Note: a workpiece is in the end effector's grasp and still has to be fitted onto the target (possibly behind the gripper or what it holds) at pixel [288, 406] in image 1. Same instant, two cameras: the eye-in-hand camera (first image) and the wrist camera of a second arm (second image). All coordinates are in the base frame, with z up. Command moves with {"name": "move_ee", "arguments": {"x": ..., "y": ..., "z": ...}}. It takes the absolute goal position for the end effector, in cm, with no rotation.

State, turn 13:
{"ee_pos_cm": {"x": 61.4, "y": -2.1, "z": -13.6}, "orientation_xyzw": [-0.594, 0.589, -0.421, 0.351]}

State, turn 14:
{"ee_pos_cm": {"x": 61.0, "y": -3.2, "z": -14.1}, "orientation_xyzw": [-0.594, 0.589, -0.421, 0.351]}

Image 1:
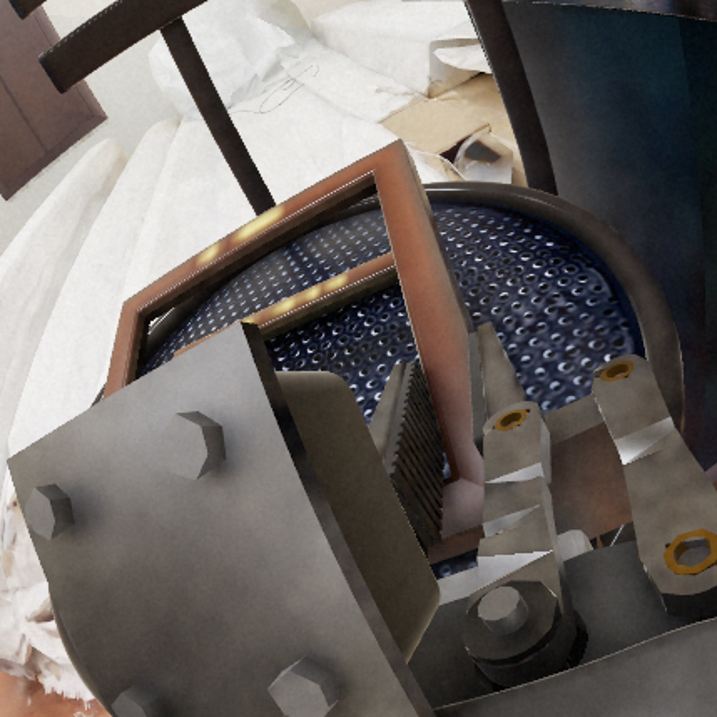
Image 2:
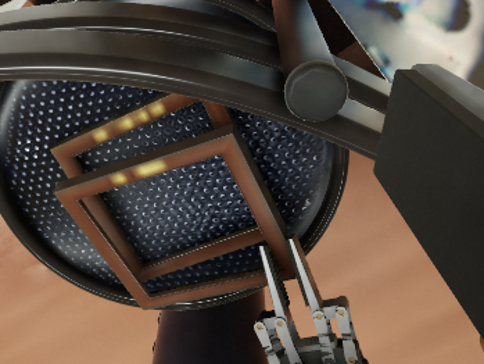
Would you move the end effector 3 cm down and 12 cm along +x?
{"name": "move_ee", "arguments": {"x": 73.0, "y": -3.2, "z": -17.1}}
